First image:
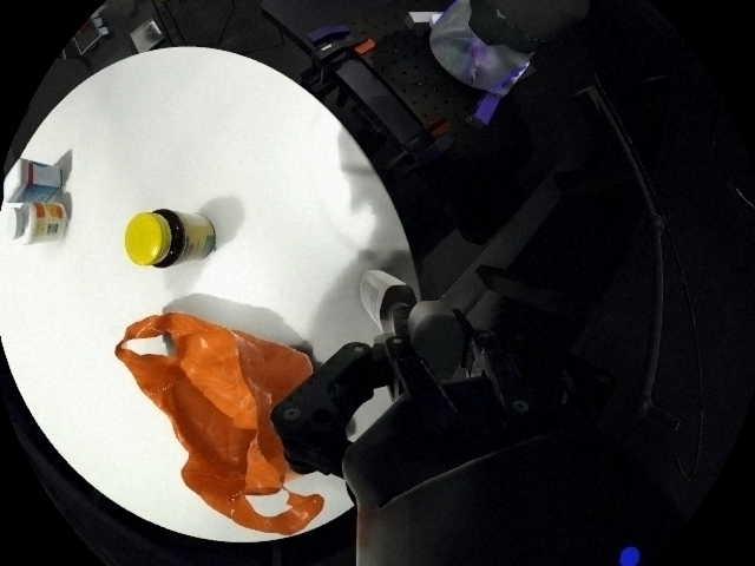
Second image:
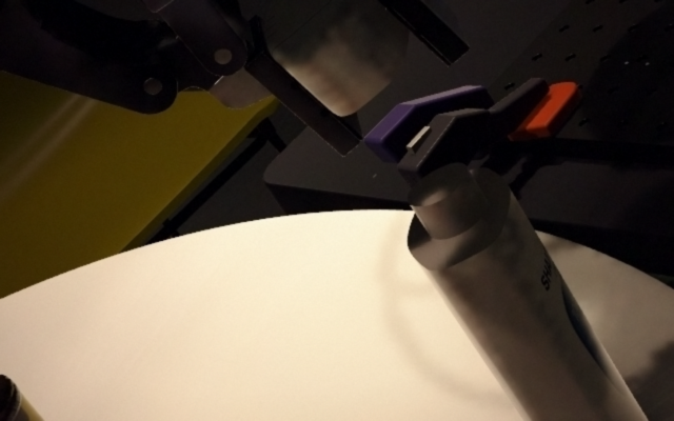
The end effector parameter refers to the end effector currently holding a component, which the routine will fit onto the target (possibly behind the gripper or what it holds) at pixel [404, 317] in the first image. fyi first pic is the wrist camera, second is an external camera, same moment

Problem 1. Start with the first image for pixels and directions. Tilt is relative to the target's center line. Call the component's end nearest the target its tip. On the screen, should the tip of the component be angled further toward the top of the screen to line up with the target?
No
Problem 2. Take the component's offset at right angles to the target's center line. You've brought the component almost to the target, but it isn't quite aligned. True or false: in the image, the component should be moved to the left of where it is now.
True
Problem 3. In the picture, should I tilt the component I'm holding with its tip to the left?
Yes
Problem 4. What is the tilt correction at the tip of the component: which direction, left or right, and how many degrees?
Left, 12°
